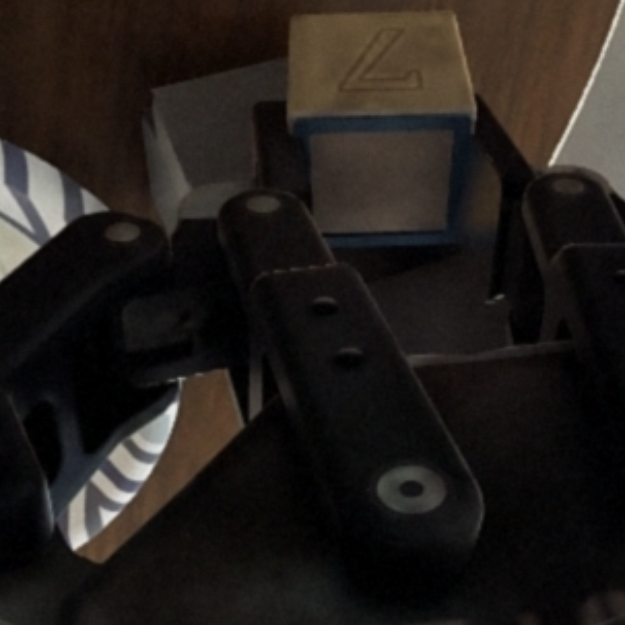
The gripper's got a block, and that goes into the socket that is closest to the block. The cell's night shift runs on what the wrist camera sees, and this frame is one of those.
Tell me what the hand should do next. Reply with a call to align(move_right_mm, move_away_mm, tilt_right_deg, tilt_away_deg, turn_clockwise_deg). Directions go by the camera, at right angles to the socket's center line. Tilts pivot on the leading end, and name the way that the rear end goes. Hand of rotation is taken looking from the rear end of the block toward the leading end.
align(-3.2, 0.3, 0, -1, -21)
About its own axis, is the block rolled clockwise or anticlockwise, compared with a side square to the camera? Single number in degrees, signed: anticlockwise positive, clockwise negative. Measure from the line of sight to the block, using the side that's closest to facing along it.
5
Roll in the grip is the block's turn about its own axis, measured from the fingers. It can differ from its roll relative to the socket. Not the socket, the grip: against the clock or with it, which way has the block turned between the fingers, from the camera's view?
with
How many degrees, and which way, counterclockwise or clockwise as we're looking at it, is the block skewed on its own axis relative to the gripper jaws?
6 degrees clockwise
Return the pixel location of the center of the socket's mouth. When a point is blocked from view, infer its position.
[356, 216]
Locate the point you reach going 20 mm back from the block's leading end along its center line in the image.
[378, 106]
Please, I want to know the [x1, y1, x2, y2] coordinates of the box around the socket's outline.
[249, 143, 471, 302]
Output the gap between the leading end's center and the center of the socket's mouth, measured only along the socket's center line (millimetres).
7.1
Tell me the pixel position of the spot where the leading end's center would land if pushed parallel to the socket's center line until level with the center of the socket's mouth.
[373, 218]
